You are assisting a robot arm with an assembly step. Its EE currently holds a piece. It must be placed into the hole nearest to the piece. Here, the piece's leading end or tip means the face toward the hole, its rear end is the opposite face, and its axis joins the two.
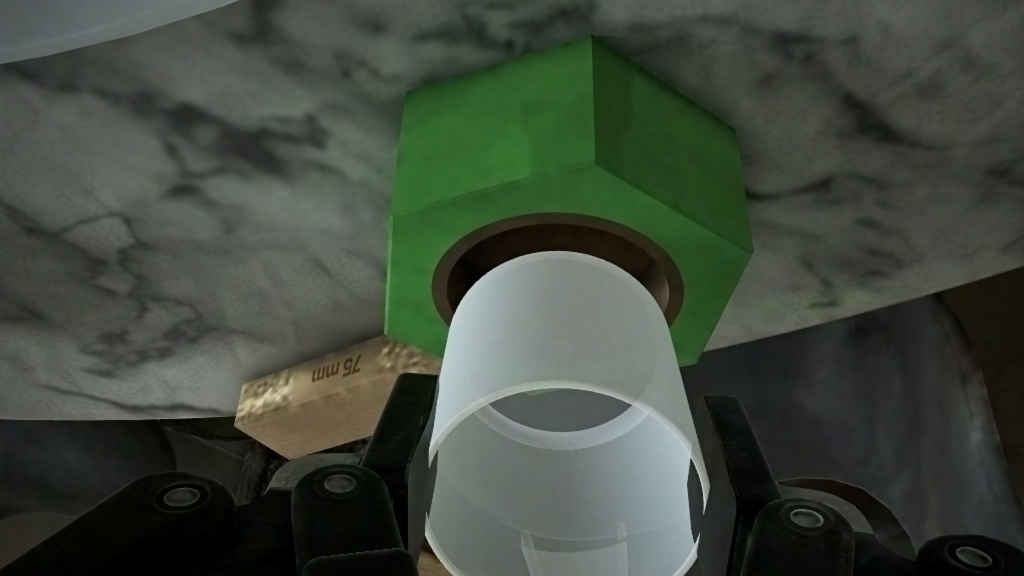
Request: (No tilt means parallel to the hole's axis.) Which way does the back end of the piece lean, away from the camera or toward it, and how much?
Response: Toward the camera, 26 degrees.
